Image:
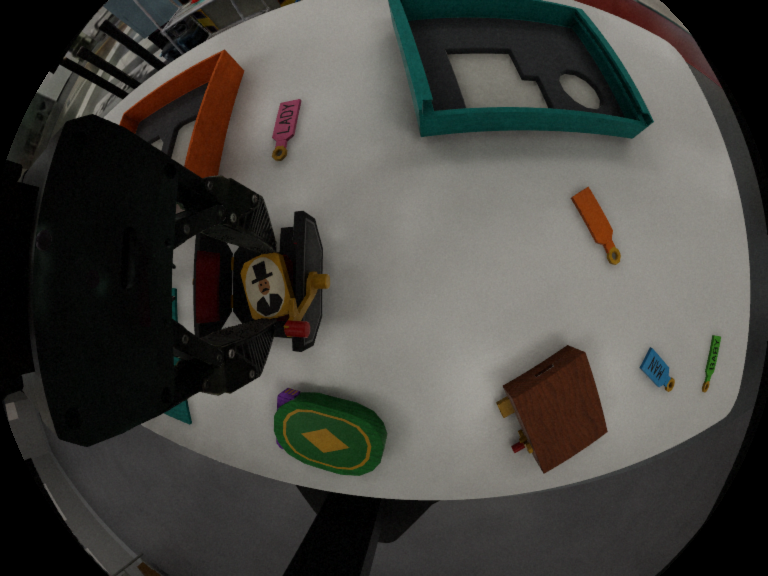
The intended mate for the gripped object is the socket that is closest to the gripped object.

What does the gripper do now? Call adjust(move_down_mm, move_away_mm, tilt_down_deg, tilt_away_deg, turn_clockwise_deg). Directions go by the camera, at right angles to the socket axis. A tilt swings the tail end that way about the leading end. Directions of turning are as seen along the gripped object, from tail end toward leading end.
adjust(0.4, 2.2, 0, -1, 19)
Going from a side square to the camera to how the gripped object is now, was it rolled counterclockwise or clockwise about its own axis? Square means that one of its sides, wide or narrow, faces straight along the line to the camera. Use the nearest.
Counterclockwise
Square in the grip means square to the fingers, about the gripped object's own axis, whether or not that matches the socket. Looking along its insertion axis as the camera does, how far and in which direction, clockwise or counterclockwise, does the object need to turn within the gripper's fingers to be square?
It needs to turn 20° clockwise in the fingers.
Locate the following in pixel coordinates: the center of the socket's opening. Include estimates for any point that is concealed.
(269, 287)
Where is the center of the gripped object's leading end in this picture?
(269, 287)
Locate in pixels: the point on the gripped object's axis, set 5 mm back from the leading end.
(265, 287)
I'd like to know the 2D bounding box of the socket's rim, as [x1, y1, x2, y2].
[248, 254, 292, 321]
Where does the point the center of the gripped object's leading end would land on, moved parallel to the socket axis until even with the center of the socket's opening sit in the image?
(271, 287)
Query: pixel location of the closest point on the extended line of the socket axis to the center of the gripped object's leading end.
(267, 287)
